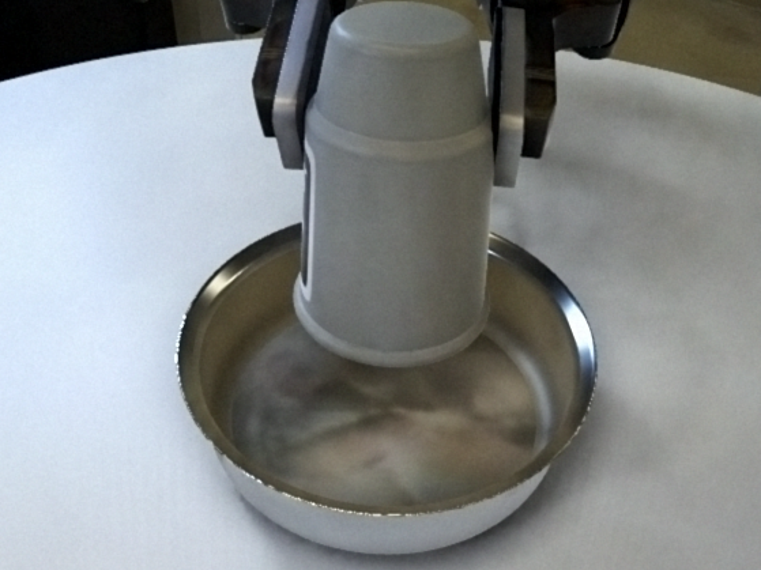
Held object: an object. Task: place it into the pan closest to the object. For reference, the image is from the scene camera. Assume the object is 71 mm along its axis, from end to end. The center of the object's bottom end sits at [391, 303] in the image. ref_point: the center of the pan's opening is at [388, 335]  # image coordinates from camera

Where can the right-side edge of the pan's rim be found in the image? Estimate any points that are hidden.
[589, 343]

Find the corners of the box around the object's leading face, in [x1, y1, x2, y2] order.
[295, 246, 486, 371]

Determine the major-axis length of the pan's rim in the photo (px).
408 px

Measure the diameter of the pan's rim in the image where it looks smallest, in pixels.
294 px

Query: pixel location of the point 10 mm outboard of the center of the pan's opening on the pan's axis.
[389, 303]

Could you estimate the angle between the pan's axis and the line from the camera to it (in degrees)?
45°

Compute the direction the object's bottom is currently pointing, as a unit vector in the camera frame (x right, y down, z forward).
[0.03, 0.74, 0.67]

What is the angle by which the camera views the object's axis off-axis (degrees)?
50°

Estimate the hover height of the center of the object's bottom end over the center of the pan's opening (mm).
2.8 mm

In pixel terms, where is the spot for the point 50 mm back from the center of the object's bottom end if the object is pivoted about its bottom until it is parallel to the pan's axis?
[397, 117]

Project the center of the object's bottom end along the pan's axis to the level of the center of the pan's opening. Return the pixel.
[391, 311]

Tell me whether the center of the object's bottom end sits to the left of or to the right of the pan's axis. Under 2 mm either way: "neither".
neither

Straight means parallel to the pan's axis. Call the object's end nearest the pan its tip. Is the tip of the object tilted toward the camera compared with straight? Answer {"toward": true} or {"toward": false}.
{"toward": true}

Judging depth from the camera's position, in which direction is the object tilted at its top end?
Away from the camera's position

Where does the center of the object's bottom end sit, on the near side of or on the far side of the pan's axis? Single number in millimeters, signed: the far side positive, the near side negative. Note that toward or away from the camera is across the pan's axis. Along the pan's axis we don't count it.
+7.9

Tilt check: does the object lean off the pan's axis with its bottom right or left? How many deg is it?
left, 1°
